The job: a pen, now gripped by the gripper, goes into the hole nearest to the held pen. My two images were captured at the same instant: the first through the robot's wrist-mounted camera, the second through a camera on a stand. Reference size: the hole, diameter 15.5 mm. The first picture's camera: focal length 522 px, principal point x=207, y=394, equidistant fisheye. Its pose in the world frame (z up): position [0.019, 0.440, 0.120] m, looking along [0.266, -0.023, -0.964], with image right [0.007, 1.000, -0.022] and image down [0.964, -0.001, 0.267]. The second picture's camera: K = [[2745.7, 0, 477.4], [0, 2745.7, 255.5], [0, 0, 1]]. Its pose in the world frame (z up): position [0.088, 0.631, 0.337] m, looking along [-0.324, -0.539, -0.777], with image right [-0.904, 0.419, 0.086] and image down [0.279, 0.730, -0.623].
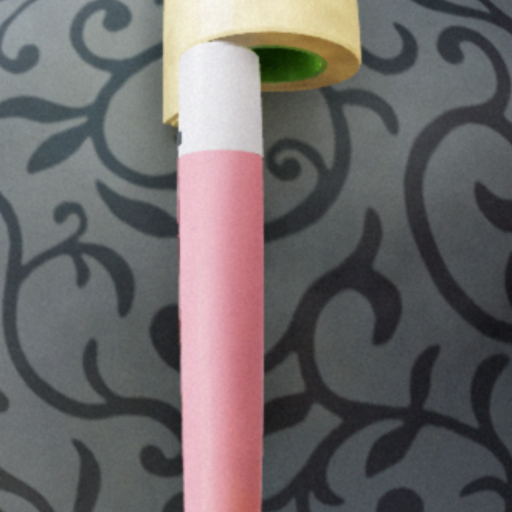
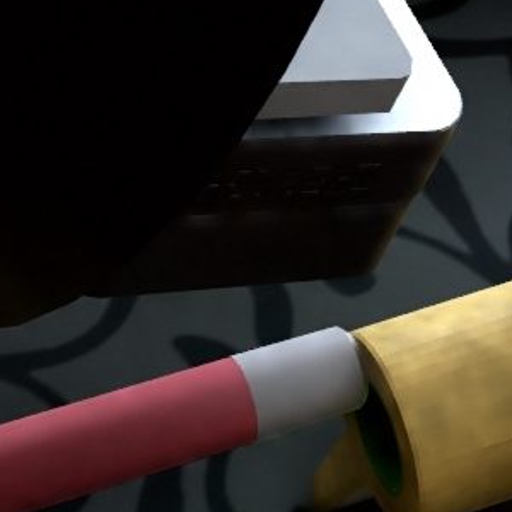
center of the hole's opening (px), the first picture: x=269, y=66
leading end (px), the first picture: x=219, y=54
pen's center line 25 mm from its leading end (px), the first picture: x=221, y=222
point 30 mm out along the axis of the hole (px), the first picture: x=271, y=256
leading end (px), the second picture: x=354, y=365
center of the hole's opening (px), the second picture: x=377, y=433
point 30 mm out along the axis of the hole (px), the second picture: x=162, y=503
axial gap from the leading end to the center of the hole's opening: 0 mm
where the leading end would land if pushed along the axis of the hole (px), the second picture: x=356, y=364
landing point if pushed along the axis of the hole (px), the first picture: x=219, y=52
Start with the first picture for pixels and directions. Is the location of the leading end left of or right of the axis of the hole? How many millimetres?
left, 7 mm
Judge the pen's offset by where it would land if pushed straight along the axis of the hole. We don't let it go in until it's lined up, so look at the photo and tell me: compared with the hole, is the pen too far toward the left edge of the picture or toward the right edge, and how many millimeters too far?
Toward the left edge, 7 mm
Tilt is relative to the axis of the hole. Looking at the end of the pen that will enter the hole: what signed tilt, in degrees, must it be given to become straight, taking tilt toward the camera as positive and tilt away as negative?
2°
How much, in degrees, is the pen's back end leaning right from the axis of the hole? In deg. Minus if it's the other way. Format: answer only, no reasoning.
0
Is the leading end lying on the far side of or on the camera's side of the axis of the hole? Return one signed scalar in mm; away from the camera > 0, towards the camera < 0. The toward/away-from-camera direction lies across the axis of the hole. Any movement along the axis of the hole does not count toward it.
-6
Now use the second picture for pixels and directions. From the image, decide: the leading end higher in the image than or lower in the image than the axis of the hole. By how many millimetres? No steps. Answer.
higher, 9 mm
